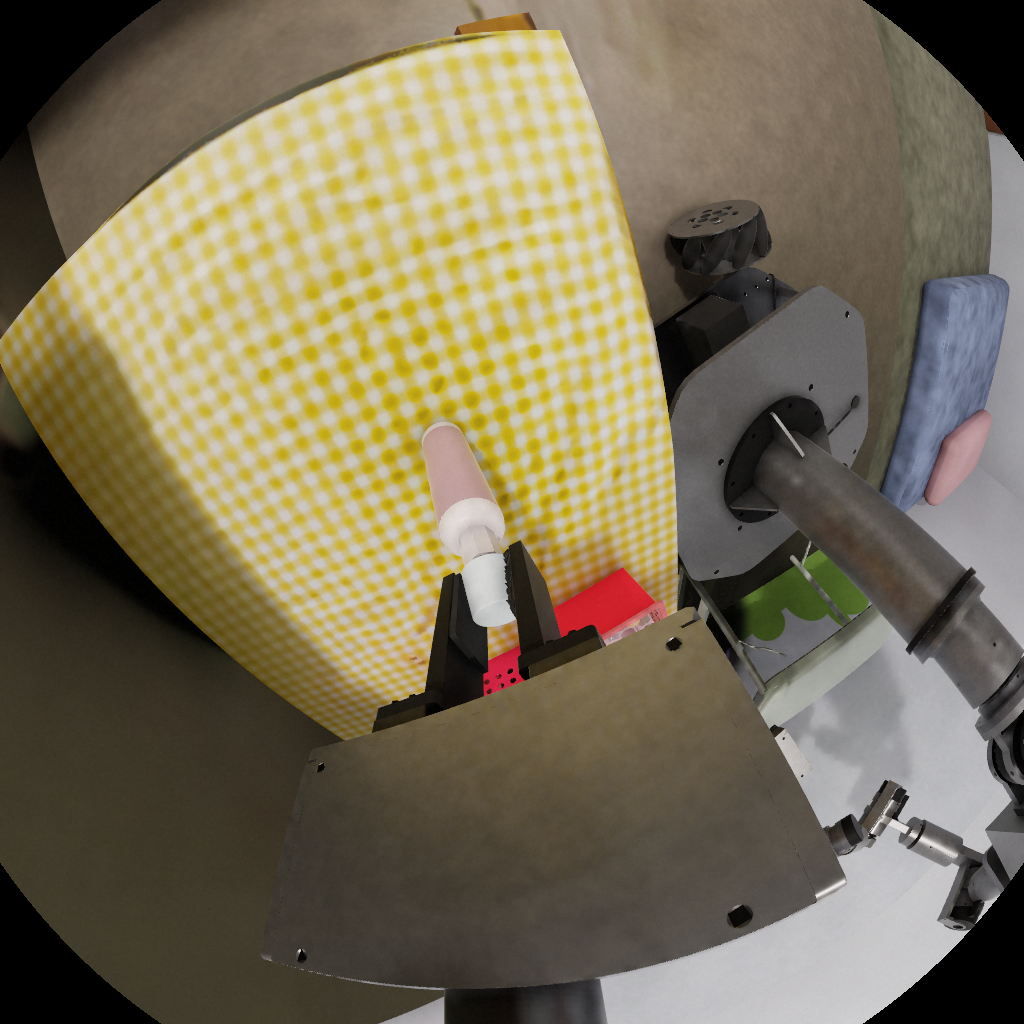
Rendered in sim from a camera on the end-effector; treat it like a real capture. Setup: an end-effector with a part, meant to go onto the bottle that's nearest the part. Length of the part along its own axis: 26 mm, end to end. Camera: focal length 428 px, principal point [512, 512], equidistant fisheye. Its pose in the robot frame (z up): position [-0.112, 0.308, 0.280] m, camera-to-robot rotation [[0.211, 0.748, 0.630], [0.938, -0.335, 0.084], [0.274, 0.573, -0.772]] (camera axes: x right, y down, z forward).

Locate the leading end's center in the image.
[487, 568]
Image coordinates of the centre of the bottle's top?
[485, 566]
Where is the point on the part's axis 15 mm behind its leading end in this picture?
[494, 594]
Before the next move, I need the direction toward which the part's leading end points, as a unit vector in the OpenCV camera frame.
[-0.27, -0.74, 0.62]
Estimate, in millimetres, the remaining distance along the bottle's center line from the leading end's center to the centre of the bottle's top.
4.2 mm
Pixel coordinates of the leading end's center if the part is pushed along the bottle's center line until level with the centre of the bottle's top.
[485, 563]
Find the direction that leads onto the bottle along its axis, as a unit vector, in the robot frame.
[0.00, 0.00, -1.00]
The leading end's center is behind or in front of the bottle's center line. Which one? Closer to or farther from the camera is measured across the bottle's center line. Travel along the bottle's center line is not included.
in front
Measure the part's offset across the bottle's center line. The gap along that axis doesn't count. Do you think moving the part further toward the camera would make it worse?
Yes
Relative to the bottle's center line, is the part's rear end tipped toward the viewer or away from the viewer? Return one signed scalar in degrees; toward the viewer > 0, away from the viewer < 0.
-13
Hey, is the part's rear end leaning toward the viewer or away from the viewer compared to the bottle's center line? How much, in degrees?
away, 13°
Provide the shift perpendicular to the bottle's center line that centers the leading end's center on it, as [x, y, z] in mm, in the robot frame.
[2.5, -0.3, 0.0]
